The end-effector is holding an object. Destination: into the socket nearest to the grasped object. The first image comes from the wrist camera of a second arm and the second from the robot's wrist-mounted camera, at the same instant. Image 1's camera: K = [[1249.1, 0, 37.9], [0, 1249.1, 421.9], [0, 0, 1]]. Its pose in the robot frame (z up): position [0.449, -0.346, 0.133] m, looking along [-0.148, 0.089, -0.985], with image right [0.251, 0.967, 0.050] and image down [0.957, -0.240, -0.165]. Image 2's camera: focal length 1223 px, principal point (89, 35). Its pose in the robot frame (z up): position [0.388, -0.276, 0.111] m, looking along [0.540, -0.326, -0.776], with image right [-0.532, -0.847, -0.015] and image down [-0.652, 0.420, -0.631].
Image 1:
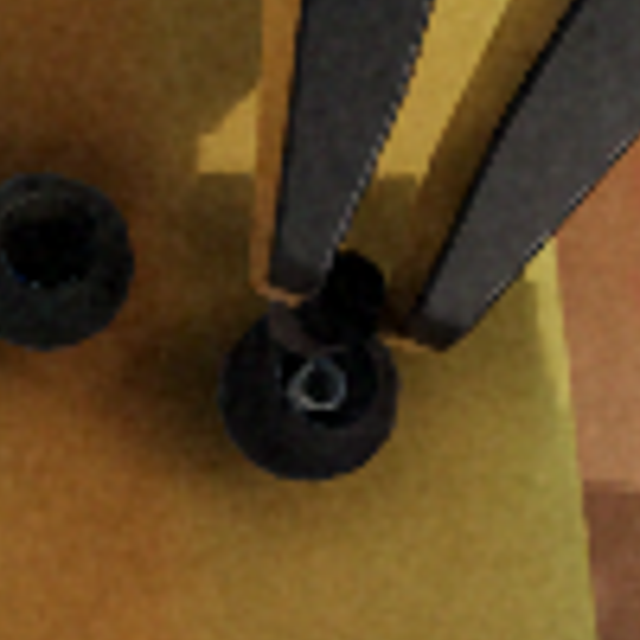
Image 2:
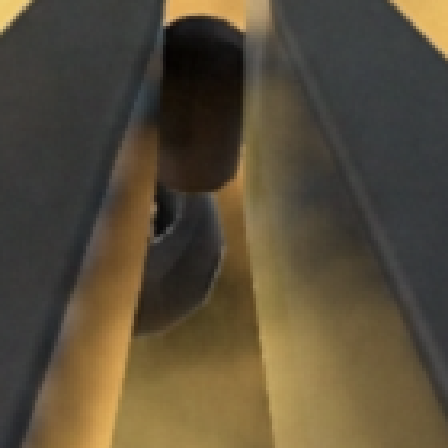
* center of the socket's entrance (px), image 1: (327, 378)
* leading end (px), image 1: (309, 312)
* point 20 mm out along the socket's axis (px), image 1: (398, 327)
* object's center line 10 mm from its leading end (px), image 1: (334, 301)
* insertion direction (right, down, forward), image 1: [-0.05, 0.17, 0.98]
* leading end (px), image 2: (192, 162)
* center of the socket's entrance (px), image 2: (128, 198)
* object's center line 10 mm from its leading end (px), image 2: (200, 70)
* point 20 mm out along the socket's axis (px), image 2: (130, 59)
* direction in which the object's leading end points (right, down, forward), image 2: [-0.01, 0.76, 0.65]
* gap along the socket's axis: 9.5 mm
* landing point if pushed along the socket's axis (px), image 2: (186, 222)
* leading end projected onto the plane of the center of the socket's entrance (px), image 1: (283, 338)
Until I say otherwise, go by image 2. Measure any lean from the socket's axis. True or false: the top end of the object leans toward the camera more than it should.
False
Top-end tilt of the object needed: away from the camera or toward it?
The top end needs tilting 11° toward the camera.
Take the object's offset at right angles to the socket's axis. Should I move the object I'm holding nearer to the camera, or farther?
I should move it farther.
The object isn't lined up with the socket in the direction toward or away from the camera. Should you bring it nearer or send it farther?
Farther
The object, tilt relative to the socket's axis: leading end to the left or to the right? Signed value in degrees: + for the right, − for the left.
0
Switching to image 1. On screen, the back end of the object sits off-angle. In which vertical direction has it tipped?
Down
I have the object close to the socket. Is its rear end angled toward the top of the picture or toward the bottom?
Bottom
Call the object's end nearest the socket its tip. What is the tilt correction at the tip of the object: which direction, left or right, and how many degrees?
Left, 4°
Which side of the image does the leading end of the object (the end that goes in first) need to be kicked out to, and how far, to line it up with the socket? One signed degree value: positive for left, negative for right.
4°
